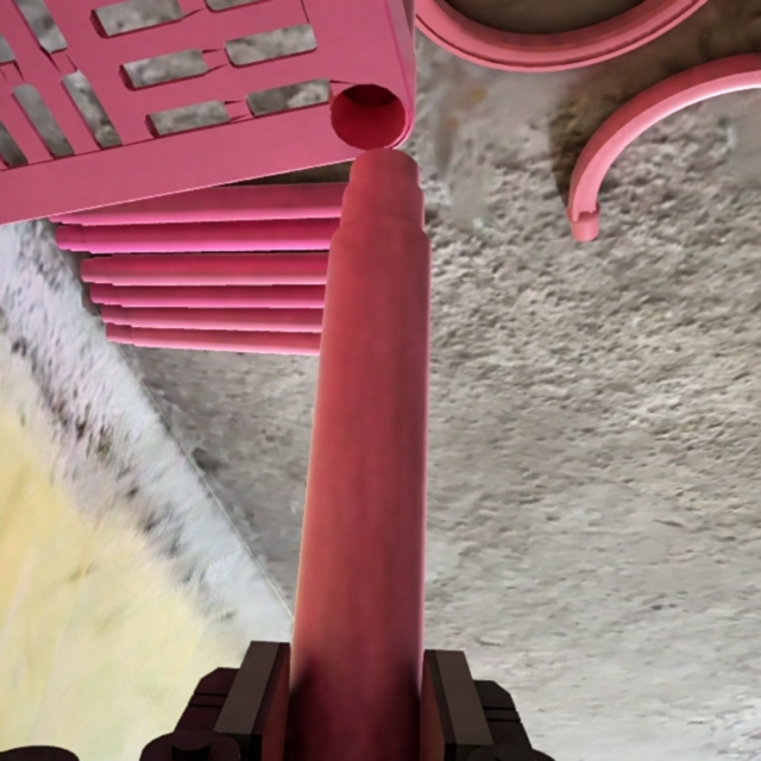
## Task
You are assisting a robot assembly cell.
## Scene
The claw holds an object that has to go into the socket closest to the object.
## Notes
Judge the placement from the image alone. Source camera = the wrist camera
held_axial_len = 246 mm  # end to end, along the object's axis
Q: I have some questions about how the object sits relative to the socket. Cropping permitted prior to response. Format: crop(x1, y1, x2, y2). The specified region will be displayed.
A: crop(130, 0, 580, 450)
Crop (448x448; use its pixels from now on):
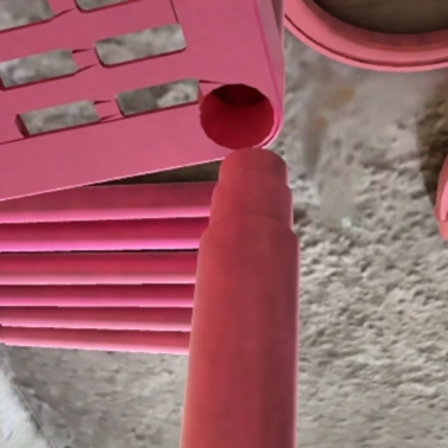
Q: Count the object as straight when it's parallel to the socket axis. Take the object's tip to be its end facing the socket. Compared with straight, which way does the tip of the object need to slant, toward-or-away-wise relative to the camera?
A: Away from the camera
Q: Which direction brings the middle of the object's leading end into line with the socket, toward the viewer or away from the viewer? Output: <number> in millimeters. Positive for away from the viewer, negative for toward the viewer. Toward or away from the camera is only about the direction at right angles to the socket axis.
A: 2.9
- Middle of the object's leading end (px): (254, 172)
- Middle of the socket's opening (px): (237, 117)
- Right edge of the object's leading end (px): (288, 175)
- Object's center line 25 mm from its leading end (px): (249, 249)
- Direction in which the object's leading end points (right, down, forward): [0.05, -0.87, 0.49]
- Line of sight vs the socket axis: 33 deg
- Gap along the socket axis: 28.5 mm
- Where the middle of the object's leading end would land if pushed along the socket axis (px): (258, 110)
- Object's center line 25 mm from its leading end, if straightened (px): (250, 237)
